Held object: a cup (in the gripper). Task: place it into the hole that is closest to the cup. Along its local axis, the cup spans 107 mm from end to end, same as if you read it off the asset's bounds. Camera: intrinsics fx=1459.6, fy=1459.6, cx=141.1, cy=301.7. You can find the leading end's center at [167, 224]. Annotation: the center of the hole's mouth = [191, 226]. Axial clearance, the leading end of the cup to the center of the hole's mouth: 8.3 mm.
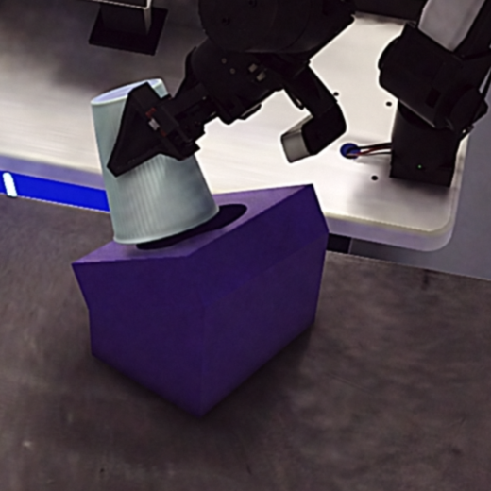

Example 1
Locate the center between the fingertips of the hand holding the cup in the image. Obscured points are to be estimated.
[133, 155]
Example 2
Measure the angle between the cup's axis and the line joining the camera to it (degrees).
77 degrees
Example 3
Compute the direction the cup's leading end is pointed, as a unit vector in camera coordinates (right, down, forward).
[0.29, 0.92, 0.27]
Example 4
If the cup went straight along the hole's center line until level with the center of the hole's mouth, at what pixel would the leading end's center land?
[170, 234]
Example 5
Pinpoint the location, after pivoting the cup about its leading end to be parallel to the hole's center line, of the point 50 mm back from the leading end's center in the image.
[145, 163]
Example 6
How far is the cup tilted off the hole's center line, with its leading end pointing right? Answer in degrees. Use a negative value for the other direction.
-3
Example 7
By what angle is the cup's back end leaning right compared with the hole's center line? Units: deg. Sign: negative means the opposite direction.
3
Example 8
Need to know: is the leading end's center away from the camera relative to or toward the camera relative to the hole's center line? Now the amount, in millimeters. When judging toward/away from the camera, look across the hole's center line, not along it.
Hard to tell from this view: somewhere between 7.0 mm toward and 9.0 mm away. A closer look or another angle would help.
